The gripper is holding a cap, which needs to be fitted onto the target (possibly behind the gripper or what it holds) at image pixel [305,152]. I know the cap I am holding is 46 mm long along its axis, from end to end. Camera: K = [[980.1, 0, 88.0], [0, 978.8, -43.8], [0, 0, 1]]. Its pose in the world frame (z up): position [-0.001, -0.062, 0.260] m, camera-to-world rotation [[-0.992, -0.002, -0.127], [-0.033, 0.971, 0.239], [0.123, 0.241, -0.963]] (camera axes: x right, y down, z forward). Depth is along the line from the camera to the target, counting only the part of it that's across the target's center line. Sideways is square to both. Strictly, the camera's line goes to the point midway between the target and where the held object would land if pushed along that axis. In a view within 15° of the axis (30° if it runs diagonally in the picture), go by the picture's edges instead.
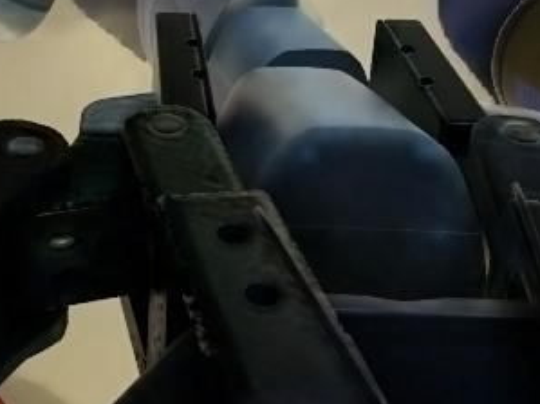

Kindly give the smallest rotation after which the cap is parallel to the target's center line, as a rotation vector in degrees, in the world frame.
[-11, -9, 0]
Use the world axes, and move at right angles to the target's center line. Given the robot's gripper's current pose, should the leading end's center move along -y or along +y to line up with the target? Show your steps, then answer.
Move right ≈ 7.2 mm, along [-0.80, -0.60, 0.00]
Move to the far side ≈ 6.3 mm, along [-0.60, 0.80, 0.00]
y: 7.2 × -0.6 + 6.3 × 0.8 = 0.7 mm
Answer: +y
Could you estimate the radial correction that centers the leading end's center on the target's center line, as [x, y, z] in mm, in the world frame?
[-9.5, 0.6, 0.0]
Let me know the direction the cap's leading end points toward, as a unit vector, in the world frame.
[-0.15, 0.19, -0.97]
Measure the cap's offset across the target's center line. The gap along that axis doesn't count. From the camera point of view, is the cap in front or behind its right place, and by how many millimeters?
In front, 6.3 mm
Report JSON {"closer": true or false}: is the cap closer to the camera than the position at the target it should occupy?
{"closer": true}
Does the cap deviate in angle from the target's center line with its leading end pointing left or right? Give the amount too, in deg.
0°
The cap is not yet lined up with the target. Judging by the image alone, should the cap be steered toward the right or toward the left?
Toward the right
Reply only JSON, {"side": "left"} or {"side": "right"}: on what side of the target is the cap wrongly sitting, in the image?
{"side": "left"}
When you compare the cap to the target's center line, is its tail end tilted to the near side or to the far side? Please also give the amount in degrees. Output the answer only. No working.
near side, 14°
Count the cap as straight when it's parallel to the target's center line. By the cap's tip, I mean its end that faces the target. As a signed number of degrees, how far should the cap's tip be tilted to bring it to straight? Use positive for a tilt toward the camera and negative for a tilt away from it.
+14°
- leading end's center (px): (291, 204)
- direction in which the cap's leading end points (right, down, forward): [0.03, -0.05, 1.00]
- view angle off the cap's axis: 20°
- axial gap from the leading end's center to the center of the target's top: 20.4 mm
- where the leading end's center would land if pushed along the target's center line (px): (255, 150)
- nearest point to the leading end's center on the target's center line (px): (347, 206)
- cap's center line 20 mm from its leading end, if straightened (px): (336, 272)
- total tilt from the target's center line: 14°
